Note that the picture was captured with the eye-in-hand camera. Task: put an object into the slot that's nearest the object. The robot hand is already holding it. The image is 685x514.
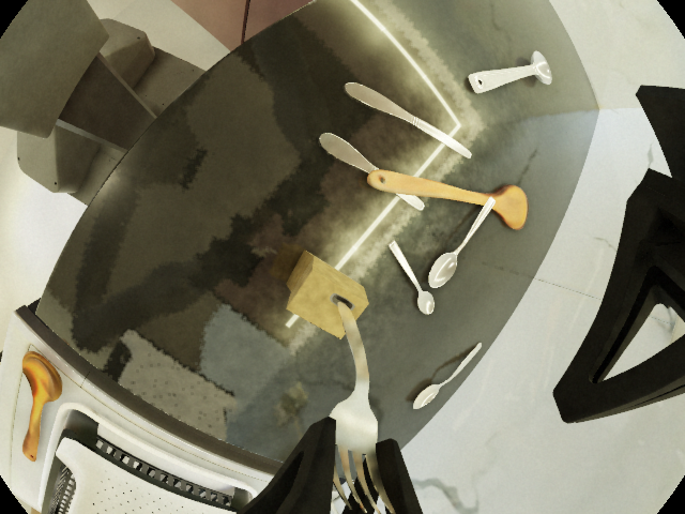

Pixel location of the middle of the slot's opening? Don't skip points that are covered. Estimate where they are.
(342, 302)

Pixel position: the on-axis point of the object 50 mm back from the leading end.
(348, 332)

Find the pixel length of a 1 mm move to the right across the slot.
1.3

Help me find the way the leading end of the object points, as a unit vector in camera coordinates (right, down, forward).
[-0.06, -0.19, 0.98]

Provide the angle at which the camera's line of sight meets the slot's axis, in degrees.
26 degrees

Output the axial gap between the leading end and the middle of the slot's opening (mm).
2.2 mm

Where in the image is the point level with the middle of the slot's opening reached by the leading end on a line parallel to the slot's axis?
(342, 302)

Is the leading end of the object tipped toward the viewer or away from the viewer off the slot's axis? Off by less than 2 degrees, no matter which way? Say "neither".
away

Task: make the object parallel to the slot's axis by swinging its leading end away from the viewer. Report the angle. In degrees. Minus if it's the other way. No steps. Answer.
-6

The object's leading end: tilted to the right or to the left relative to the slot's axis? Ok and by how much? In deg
left, 1 degree

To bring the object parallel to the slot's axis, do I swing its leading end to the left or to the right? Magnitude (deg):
right, 1 degree
